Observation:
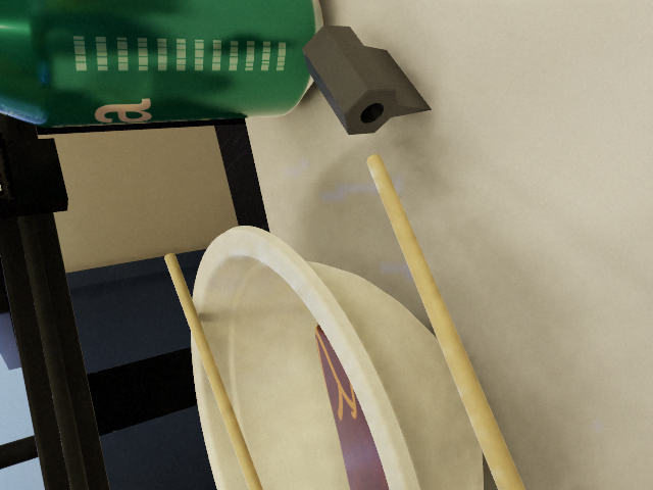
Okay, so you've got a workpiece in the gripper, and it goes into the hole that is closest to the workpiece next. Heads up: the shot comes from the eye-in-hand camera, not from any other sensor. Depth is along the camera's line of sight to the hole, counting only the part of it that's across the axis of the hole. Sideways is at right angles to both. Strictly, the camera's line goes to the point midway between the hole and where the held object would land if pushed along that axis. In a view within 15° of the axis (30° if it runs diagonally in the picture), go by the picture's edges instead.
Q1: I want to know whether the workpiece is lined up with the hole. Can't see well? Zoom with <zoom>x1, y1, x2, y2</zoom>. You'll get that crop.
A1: <zoom>290, 60, 460, 230</zoom>
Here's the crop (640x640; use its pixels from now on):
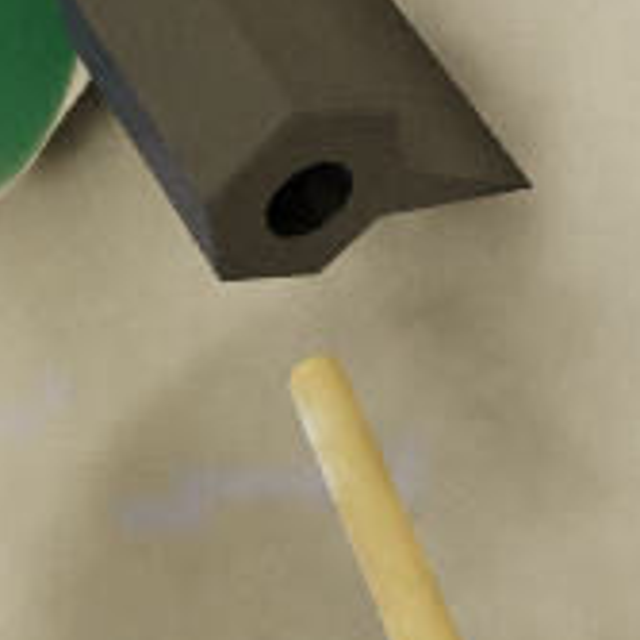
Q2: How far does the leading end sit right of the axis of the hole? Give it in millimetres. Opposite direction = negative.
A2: -7.0
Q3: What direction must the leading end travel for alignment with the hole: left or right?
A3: right
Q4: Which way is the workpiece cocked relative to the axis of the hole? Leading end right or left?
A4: right
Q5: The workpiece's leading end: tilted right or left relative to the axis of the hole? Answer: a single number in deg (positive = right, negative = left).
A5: +6
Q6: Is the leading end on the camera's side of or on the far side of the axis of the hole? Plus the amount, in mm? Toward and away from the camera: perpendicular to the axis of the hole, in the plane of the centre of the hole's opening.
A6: far side, 1.5 mm
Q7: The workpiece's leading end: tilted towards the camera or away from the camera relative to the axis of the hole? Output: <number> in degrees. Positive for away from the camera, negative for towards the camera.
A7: +16
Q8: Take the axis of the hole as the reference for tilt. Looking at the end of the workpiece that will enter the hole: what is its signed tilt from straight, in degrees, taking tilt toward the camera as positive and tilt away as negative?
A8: -16°
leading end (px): (315, 374)
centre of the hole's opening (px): (309, 200)
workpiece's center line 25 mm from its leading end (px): (409, 601)
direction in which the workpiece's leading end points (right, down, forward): [-0.21, -0.73, 0.65]
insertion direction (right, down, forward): [-0.42, -0.78, 0.46]
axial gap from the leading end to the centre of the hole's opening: 12.8 mm
